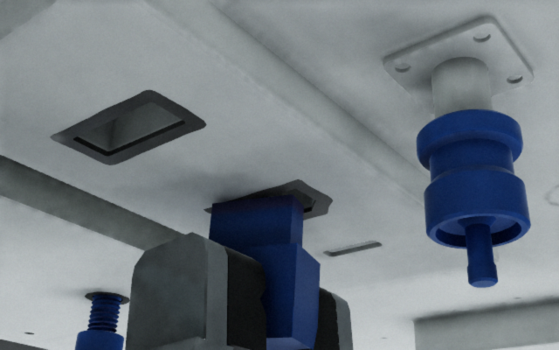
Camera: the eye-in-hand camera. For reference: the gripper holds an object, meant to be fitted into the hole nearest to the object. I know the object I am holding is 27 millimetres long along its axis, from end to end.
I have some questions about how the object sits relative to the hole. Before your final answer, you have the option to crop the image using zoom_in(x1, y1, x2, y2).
zoom_in(180, 120, 400, 340)
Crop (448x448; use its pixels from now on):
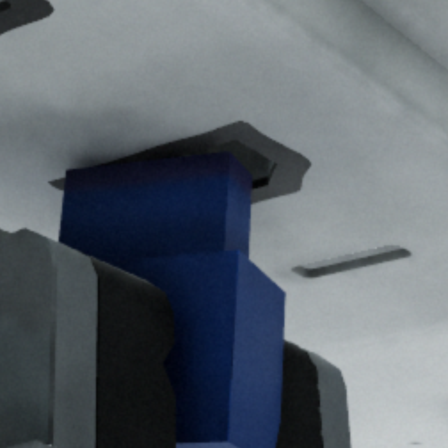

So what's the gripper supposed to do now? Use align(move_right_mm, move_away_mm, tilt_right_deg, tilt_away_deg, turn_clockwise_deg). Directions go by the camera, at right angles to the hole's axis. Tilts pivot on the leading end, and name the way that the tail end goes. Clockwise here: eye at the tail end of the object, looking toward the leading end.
align(2.7, 2.0, 1, -2, 0)

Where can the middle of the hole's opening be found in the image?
[190, 180]

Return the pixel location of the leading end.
[162, 176]

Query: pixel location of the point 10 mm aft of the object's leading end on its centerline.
[155, 276]

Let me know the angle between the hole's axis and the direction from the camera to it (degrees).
66.0

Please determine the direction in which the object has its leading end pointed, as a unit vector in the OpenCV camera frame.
[0.06, -0.90, 0.43]

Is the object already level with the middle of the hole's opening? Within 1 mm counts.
yes

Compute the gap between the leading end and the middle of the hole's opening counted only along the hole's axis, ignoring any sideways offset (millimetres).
1

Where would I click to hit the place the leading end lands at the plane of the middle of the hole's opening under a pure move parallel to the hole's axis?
[163, 170]
